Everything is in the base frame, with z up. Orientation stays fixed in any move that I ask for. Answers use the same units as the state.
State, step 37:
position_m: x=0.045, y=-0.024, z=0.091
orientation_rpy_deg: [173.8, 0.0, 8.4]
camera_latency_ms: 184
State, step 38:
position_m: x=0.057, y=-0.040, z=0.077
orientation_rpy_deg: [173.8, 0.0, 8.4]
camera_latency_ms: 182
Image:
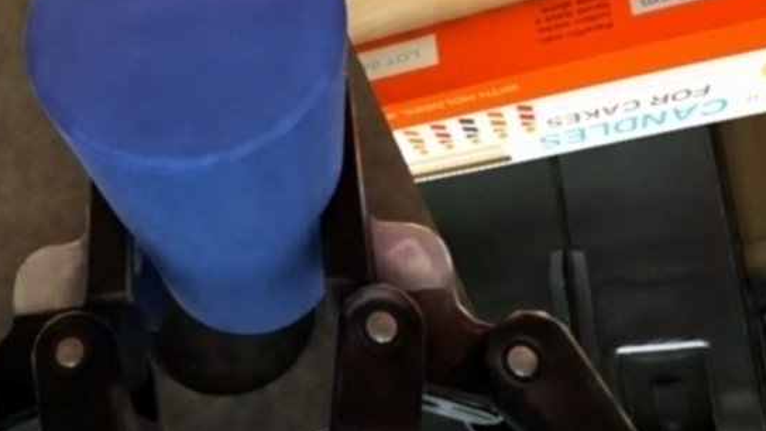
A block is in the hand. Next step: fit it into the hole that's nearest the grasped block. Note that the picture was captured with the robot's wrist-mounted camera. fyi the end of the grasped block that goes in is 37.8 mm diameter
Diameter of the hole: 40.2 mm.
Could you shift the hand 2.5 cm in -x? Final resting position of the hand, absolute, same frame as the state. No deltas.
x=0.032, y=-0.040, z=0.077

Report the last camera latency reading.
182 ms
